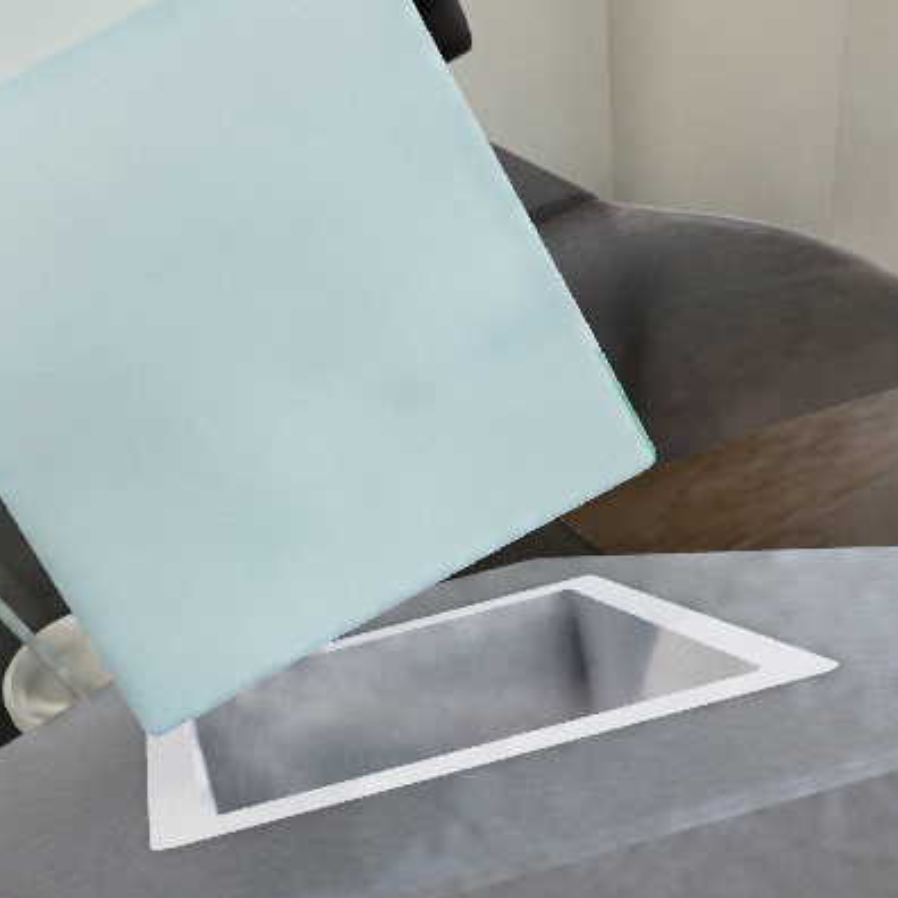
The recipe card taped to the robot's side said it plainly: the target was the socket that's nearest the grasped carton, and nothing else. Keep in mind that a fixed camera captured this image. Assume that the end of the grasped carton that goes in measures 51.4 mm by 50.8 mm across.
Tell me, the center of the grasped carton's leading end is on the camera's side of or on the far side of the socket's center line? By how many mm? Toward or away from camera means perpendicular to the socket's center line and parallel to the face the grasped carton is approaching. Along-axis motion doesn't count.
0 mm

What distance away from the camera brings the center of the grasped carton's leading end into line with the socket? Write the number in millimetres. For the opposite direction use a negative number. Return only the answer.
0

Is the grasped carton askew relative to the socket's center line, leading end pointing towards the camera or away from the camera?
Towards

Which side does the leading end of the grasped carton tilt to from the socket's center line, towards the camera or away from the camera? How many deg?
Towards, 5°

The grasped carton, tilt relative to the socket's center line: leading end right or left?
Right

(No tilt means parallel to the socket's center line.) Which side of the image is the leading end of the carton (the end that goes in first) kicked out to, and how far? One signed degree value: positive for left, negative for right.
-17°
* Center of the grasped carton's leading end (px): (374, 594)
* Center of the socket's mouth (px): (423, 681)
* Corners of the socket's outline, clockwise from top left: (179, 690), (569, 588), (767, 668), (205, 820)
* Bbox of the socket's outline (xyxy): [179, 588, 767, 820]
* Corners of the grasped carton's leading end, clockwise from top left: (174, 687), (520, 487), (664, 460), (157, 753)
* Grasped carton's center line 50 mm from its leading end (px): (131, 164)
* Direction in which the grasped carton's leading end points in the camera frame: [0.50, 0.86, 0.11]
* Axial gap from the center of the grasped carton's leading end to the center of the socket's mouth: 10 mm
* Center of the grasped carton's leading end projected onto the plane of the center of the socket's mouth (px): (395, 687)
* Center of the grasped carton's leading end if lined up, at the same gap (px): (403, 587)
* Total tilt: 17°
